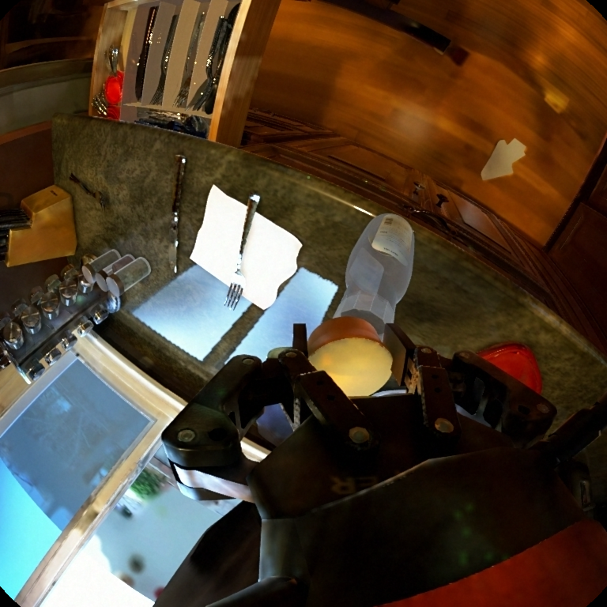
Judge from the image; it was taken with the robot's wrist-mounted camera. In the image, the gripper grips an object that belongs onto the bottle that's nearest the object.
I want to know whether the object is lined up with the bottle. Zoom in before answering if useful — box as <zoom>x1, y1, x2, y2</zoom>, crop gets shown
<zoom>290, 260, 420, 390</zoom>
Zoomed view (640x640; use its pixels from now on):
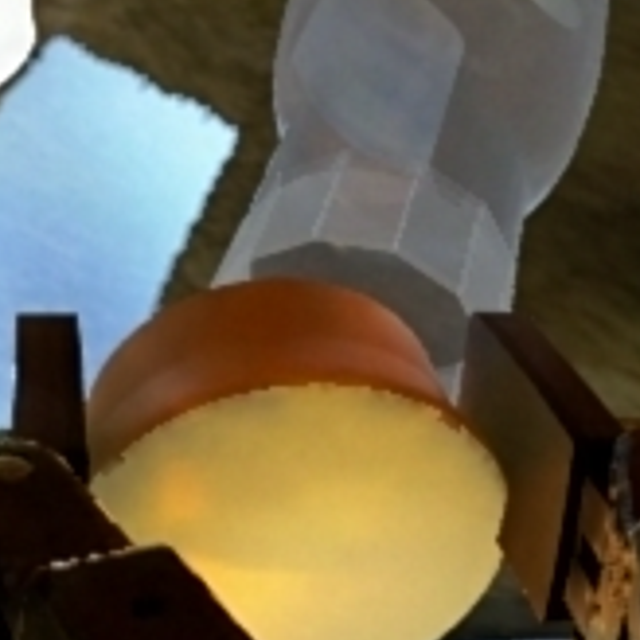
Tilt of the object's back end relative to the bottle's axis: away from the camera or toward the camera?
Toward
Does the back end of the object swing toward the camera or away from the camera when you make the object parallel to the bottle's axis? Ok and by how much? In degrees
Away, 7 deg
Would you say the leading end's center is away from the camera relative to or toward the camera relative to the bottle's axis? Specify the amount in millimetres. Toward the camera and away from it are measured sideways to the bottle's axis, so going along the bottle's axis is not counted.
Away, 2.6 mm
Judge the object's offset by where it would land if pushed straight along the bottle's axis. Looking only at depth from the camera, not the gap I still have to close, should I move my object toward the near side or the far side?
Toward the near side.
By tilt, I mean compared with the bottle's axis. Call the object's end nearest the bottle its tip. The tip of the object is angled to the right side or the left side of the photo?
It is angled to the left side.
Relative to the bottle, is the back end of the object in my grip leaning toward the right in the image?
Yes
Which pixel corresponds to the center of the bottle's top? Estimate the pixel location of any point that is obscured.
[347, 360]
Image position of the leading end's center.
[262, 424]
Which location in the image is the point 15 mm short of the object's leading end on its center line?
[278, 507]
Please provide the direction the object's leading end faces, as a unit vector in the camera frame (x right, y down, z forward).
[-0.02, -0.53, 0.85]
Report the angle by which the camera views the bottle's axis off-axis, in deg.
41 deg
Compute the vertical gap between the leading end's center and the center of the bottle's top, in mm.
14.2 mm
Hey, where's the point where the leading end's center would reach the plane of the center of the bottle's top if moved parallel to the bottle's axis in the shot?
[289, 355]
